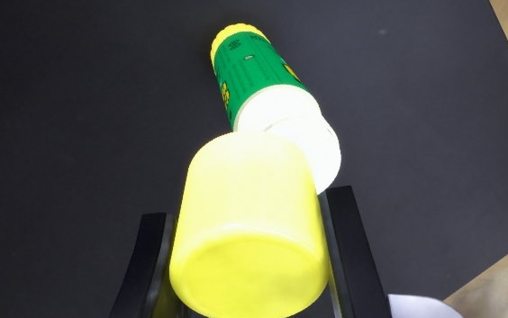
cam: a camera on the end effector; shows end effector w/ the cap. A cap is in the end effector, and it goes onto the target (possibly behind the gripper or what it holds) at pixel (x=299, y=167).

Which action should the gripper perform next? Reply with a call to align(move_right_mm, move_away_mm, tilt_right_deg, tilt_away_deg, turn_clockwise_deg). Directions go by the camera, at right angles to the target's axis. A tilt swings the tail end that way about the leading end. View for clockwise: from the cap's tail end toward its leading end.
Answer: align(13.0, 7.4, 12, -3, 0)
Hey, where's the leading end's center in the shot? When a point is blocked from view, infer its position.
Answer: [251, 182]
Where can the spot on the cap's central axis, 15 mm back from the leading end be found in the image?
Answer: [250, 227]
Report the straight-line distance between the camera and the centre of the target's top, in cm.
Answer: 10.8 cm
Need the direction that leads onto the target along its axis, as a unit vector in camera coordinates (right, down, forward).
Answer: [-0.23, -0.51, 0.83]
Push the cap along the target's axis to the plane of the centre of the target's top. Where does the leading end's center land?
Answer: [246, 165]
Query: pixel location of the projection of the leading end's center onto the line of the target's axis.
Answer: [307, 184]
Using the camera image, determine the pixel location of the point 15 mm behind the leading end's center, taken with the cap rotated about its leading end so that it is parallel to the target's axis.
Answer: [263, 221]
